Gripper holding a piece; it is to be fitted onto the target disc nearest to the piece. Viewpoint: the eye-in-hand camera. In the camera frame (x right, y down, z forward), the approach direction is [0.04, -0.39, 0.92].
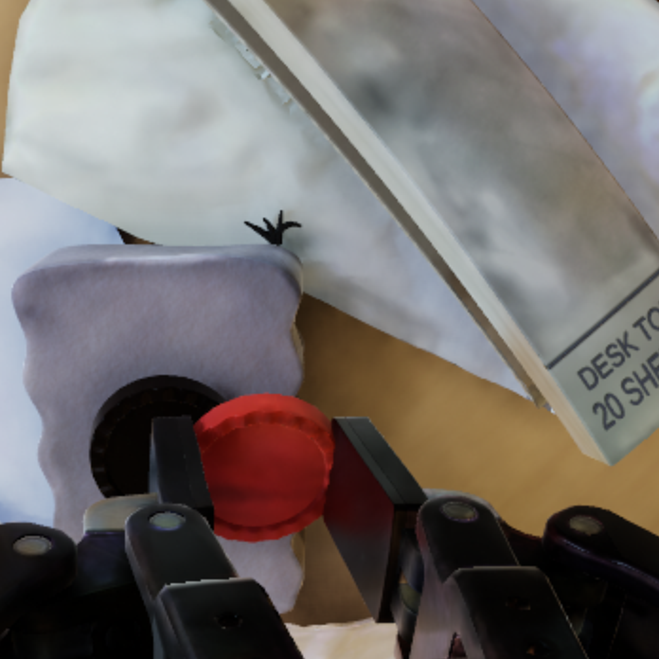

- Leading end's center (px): (259, 460)
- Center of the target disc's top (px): (168, 461)
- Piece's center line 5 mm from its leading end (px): (264, 476)
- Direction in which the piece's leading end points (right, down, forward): [-0.06, -0.55, 0.83]
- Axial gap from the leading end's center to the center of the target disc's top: 5.2 mm
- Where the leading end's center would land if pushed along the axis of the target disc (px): (258, 448)
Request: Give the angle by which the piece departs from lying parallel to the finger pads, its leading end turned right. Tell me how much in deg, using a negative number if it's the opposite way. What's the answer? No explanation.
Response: 0
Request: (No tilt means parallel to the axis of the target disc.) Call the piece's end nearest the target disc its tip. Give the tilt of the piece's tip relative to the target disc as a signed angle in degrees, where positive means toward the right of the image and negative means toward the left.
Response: -5°
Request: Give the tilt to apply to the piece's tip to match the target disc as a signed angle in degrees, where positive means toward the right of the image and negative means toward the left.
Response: +5°
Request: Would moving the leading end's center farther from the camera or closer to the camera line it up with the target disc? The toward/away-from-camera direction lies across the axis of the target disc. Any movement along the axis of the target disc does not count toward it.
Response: Farther
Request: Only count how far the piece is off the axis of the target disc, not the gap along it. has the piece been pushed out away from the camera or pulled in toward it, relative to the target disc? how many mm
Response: pulled in toward the camera, 2.0 mm
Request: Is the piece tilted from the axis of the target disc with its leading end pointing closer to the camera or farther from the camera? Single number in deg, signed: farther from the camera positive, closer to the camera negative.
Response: -11
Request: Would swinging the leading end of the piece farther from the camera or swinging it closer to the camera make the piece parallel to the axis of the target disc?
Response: Farther
